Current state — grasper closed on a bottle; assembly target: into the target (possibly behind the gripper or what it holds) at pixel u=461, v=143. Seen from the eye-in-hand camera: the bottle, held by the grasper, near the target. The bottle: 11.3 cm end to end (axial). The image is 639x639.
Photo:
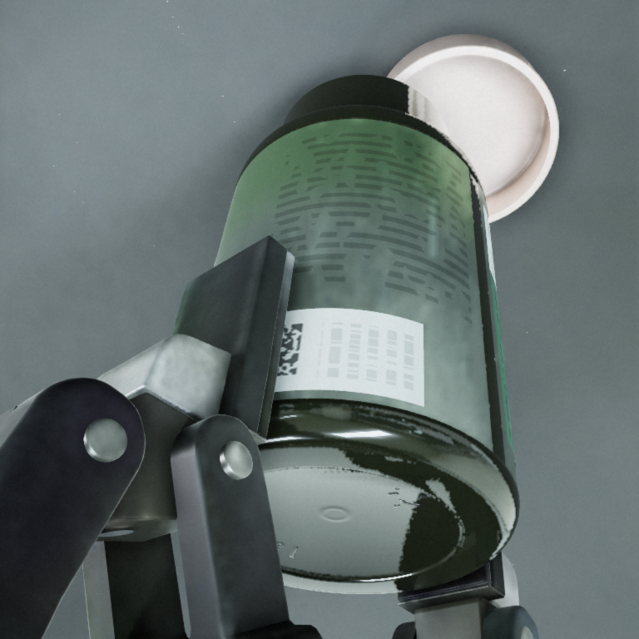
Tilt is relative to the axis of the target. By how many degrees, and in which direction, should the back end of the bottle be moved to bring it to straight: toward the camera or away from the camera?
14°, toward the camera
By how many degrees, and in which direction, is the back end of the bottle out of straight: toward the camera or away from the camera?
14°, away from the camera
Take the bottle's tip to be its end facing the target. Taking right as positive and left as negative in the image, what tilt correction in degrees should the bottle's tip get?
-2°
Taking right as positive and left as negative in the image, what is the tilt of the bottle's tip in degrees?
2°
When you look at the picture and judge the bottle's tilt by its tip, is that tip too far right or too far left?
The tip is too far right.
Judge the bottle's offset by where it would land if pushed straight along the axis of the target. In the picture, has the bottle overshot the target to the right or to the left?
It has overshot to the left.
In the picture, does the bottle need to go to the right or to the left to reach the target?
It needs to go to the right.
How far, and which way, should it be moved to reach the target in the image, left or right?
27.6 mm right
